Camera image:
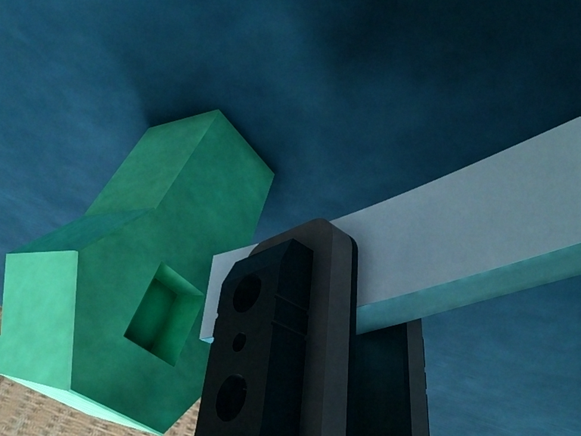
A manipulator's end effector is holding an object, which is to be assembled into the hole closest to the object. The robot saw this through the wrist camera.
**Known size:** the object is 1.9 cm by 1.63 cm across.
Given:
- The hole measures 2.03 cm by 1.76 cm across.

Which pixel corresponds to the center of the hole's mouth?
(167, 314)
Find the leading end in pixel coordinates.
(235, 308)
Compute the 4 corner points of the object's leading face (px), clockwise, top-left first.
(213, 255), (266, 283), (258, 362), (199, 339)
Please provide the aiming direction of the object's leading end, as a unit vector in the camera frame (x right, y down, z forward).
[-0.73, 0.34, 0.60]
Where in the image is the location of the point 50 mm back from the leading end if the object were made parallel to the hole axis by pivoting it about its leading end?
(463, 321)
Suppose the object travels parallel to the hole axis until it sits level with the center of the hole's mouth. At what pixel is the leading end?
(161, 304)
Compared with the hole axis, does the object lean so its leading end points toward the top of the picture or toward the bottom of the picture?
down
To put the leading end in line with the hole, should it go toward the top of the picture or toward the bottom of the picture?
down
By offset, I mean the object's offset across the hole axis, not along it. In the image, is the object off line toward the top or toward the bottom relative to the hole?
Toward the top
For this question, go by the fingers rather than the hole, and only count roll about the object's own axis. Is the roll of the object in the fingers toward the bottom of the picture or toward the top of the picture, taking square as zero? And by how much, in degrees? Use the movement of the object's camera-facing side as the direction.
up, 0.1 degrees
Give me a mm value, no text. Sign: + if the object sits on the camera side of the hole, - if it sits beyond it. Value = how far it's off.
2.3
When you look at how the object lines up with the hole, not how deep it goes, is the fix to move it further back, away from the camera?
Yes
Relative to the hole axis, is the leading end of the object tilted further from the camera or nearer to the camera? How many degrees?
further, 4.8 degrees
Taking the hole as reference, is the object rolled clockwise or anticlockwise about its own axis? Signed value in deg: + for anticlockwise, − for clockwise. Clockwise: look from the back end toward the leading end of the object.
7.4
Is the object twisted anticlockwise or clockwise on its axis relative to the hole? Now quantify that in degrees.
anticlockwise, 7.4 degrees
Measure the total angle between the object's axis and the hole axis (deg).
16.1 degrees
